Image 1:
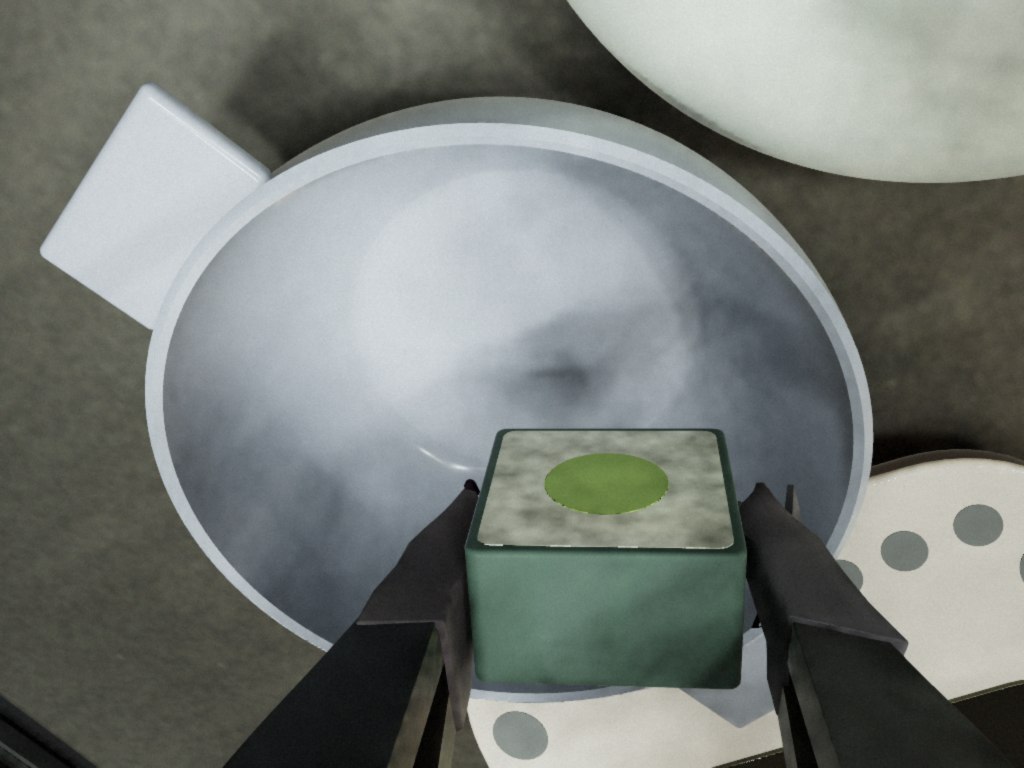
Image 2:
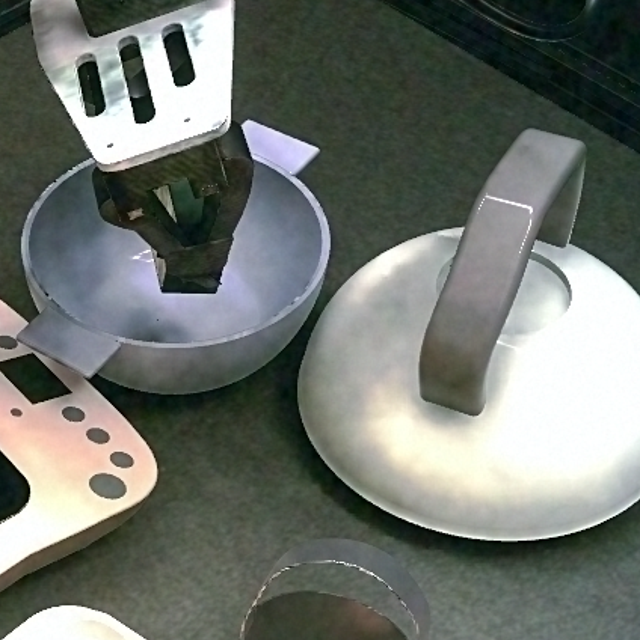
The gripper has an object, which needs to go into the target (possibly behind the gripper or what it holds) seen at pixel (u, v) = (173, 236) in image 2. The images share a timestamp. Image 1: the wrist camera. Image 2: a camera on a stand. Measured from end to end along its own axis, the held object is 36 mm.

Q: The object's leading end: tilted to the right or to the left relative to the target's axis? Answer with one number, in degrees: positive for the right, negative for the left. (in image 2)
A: -10
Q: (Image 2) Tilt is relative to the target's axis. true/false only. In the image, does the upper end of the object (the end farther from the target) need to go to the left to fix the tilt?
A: true
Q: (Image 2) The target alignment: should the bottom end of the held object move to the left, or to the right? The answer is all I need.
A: left
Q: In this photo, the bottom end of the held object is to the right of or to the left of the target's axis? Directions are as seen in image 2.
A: right
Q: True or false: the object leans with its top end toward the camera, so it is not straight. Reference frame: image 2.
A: False
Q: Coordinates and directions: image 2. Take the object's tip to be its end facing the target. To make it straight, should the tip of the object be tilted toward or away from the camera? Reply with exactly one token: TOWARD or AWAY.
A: AWAY
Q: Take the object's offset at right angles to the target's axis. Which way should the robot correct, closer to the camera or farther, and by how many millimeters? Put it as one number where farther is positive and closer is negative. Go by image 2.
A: +18.5 mm
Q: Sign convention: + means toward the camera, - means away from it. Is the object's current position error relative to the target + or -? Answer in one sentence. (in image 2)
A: The error is +.
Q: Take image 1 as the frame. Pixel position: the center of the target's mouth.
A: (498, 474)
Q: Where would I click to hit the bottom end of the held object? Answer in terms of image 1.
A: (609, 485)
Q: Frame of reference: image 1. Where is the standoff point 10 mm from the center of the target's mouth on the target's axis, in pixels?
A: (492, 514)
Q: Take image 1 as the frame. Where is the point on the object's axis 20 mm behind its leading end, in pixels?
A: (607, 553)
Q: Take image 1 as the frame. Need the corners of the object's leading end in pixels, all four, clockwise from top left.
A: (497, 426), (723, 426), (719, 542), (504, 539)
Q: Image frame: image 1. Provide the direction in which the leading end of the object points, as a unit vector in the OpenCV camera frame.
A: [0.11, -0.40, 0.91]
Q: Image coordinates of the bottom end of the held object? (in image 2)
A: (181, 263)
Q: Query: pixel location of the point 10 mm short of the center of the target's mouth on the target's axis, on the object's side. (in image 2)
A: (173, 217)
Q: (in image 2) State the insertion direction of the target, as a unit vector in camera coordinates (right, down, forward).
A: [0.12, 0.68, 0.73]
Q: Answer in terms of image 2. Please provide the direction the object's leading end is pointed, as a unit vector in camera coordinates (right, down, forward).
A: [-0.06, 0.69, 0.72]
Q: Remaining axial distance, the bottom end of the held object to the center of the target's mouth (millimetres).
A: 2.7 mm
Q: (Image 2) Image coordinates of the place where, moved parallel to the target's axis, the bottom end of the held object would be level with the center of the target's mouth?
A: (181, 268)
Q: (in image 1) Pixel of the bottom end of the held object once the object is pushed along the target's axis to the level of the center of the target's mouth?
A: (610, 474)
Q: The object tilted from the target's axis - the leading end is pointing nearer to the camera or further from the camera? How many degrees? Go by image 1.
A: 11° further
